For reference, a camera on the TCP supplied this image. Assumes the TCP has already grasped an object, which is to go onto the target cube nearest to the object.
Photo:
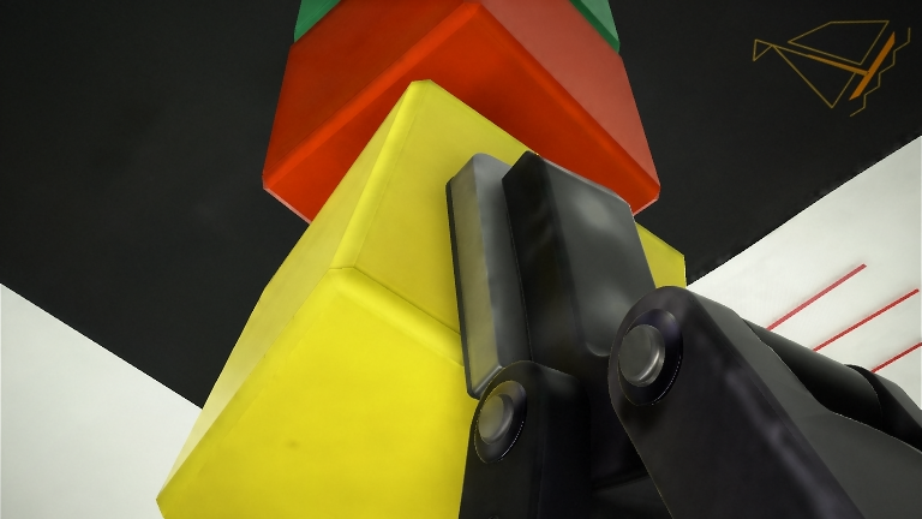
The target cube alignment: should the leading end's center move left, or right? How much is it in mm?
0.2 mm left
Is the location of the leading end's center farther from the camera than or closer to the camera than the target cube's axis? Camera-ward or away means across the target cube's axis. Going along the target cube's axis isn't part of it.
farther
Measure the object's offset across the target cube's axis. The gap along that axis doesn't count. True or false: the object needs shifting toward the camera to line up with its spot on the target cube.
True
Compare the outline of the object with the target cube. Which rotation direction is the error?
Counterclockwise
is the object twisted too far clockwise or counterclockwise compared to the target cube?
counterclockwise
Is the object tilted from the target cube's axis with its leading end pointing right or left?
right
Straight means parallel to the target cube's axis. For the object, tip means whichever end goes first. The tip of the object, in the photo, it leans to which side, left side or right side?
right
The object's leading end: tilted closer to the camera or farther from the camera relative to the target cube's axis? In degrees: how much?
5° farther
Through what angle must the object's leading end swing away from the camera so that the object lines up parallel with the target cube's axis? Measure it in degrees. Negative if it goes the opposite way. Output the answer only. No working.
-5
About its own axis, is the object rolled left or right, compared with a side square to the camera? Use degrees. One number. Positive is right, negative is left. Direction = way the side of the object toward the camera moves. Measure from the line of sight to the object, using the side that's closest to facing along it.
23
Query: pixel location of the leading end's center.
[467, 272]
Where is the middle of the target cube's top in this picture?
[463, 194]
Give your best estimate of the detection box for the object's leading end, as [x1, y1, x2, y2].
[264, 70, 691, 433]
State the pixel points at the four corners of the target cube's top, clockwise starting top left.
[259, 189], [473, 6], [663, 199], [456, 340]
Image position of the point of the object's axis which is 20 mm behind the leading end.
[448, 353]
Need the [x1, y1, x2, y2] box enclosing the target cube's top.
[259, 6, 663, 340]
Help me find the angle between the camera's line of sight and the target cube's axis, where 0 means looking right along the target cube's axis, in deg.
36
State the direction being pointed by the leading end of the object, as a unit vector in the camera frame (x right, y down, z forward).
[0.14, -0.56, 0.82]
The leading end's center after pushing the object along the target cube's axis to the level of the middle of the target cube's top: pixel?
[464, 205]
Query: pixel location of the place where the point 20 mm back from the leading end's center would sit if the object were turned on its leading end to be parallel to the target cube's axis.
[471, 363]
